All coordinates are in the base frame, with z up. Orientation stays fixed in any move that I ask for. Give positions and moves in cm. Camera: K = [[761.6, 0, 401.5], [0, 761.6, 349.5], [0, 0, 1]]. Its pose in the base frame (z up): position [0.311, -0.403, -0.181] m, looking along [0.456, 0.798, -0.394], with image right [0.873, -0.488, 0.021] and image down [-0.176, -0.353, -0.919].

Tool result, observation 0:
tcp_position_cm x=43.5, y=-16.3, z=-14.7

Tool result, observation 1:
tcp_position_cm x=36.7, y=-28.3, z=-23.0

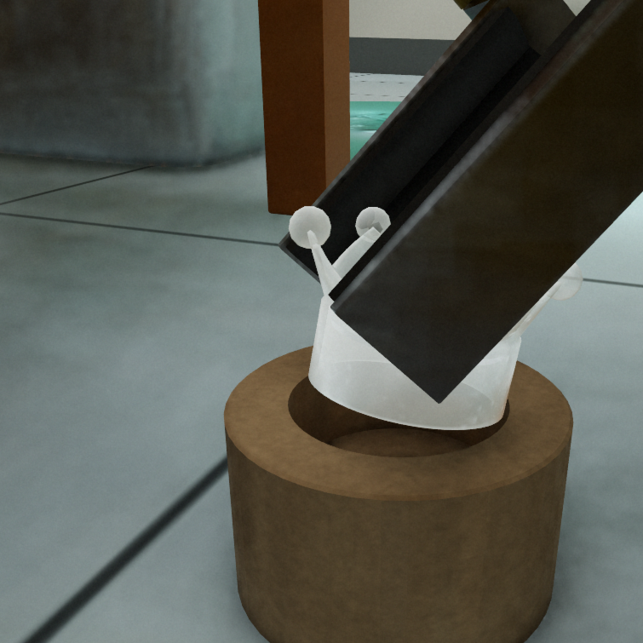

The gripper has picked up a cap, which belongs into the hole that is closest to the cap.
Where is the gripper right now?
x=36.7, y=-28.3, z=-23.0

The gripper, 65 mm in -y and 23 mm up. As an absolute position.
x=36.7, y=-34.8, z=-20.7

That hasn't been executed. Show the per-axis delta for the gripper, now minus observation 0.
x=-6.8, y=-12.0, z=-8.3
